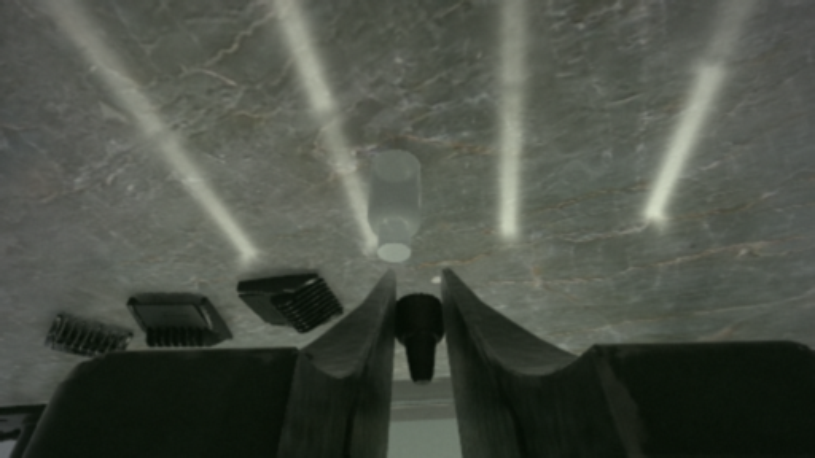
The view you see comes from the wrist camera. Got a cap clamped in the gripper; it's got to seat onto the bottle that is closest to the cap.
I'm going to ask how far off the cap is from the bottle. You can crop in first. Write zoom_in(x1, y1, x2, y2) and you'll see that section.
zoom_in(250, 160, 490, 400)
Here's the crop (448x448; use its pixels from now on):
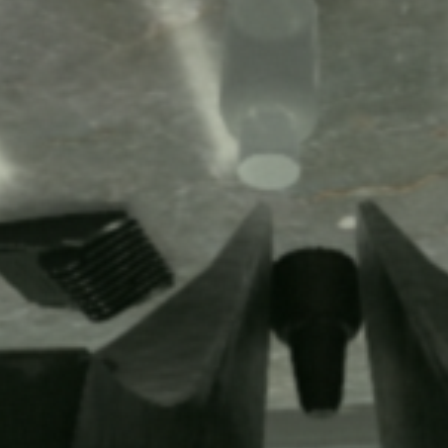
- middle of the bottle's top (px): (268, 172)
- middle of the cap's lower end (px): (313, 269)
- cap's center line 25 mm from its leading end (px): (321, 411)
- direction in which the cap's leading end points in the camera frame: [-0.03, -0.77, 0.64]
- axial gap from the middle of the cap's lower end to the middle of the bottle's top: 18.9 mm
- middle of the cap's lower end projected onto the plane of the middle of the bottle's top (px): (311, 180)
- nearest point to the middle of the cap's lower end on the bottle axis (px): (267, 261)
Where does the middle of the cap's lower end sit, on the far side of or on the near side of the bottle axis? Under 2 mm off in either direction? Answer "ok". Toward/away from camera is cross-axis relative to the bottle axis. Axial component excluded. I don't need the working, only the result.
far side
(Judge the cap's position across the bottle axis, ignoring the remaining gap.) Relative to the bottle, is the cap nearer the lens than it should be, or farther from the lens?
Farther
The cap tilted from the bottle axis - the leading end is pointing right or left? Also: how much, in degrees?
left, 2 degrees
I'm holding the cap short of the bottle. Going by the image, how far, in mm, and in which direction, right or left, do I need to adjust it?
8.0 mm, left
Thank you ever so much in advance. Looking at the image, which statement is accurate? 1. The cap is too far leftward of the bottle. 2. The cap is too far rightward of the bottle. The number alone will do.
2
